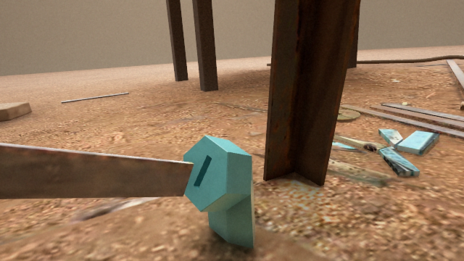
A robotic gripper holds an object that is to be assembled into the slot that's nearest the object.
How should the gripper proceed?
Roll the object 7° clockwise, as seen from its back end. Shift the object 4 mm toward the top of the picture and 2 mm away from the viewer. Then push it straight in.
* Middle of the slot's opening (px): (202,172)
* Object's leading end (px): (187,179)
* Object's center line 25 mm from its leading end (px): (145,177)
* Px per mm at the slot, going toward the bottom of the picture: 1.8
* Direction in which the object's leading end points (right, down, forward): [0.67, 0.16, 0.72]
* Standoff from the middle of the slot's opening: 12 mm
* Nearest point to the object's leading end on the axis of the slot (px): (185,170)
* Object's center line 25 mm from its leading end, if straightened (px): (145,176)
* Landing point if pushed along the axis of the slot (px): (204,180)
